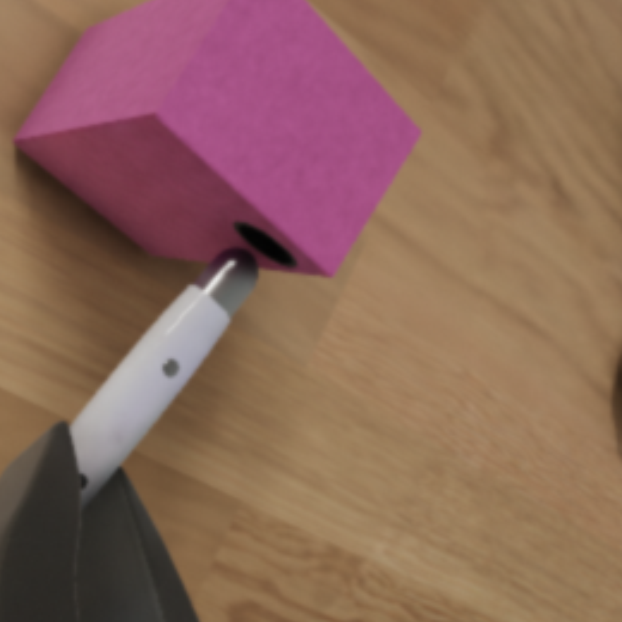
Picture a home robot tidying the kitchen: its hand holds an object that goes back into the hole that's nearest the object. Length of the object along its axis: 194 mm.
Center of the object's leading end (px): [249, 253]
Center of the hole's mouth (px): [265, 244]
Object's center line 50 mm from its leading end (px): [116, 419]
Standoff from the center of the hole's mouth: 1.4 mm
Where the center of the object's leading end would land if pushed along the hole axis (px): [253, 248]
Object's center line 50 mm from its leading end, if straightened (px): [136, 434]
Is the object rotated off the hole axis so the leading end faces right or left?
Right
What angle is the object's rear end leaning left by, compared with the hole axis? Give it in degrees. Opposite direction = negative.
+7
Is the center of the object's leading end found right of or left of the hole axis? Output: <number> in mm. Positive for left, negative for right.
+2.0
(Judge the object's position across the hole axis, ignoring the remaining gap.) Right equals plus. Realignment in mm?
2.0 mm
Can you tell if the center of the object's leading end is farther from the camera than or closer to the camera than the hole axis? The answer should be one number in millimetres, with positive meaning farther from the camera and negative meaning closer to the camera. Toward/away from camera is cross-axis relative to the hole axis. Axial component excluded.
+7.0
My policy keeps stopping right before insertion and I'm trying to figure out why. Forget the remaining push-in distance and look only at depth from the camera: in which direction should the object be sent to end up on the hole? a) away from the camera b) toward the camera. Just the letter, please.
b
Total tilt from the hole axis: 7°
